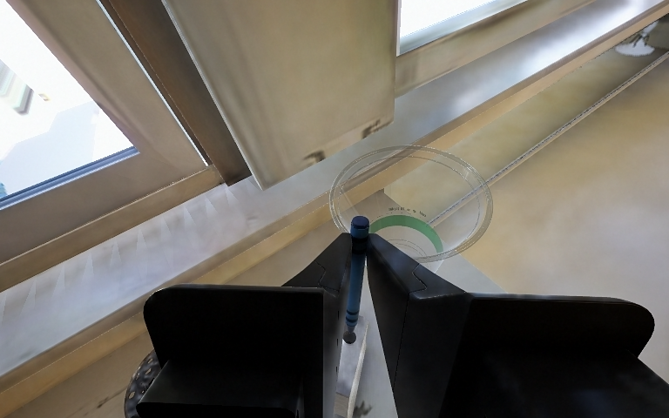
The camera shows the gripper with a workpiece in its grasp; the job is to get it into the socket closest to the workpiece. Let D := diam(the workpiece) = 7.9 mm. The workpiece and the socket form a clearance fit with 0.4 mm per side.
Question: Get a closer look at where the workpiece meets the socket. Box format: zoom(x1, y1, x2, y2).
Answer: zoom(320, 260, 420, 360)
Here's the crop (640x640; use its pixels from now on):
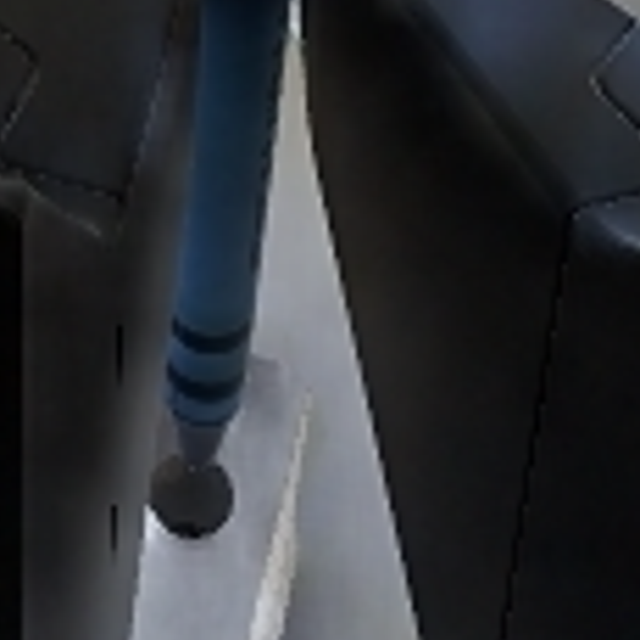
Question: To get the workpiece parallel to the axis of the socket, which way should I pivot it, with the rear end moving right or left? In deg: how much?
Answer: 0 degrees
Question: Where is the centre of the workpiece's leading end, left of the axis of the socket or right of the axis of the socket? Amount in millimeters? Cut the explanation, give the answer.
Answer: 0 mm
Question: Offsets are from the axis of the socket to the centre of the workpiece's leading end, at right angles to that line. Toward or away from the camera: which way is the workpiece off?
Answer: Toward the camera
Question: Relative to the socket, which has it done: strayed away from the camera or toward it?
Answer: toward
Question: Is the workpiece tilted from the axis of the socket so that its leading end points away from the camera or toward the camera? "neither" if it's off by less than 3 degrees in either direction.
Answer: neither
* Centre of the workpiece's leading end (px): (197, 454)
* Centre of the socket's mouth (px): (191, 494)
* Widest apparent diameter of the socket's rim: 88 px
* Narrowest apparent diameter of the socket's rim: 83 px
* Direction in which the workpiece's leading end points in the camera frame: [-0.01, 0.82, 0.57]
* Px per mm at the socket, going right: 9.9
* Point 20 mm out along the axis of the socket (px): (200, 378)
